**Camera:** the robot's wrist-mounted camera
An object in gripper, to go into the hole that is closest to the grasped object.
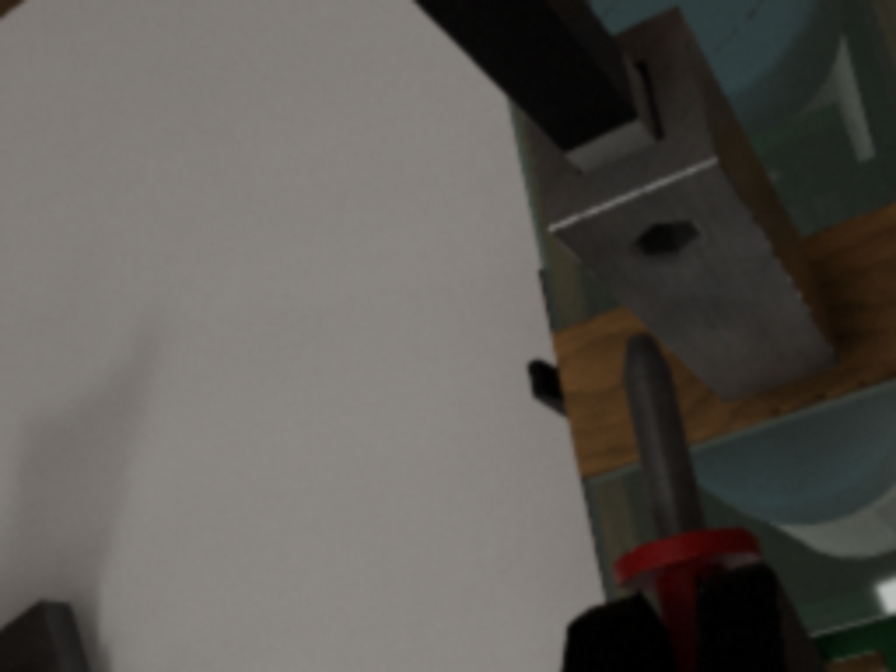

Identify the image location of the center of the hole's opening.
(668, 242)
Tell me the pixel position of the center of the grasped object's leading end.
(638, 338)
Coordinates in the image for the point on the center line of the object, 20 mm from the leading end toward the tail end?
(672, 491)
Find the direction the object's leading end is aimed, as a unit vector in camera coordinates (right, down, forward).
[-0.19, -0.94, 0.28]
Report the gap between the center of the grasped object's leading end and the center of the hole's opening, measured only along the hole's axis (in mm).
6
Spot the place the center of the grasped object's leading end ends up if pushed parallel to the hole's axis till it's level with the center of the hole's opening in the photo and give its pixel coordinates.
(628, 291)
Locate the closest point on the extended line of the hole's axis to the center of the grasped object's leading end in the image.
(680, 291)
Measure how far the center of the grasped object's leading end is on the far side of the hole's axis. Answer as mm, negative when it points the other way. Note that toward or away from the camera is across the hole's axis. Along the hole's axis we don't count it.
9
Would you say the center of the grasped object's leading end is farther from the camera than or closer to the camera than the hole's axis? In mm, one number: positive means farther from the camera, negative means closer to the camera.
9
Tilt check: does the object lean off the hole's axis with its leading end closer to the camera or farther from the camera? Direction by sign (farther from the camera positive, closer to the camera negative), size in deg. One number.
-1
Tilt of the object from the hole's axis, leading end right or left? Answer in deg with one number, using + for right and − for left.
0
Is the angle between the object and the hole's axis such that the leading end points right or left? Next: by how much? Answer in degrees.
0°
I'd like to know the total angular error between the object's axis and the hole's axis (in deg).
1
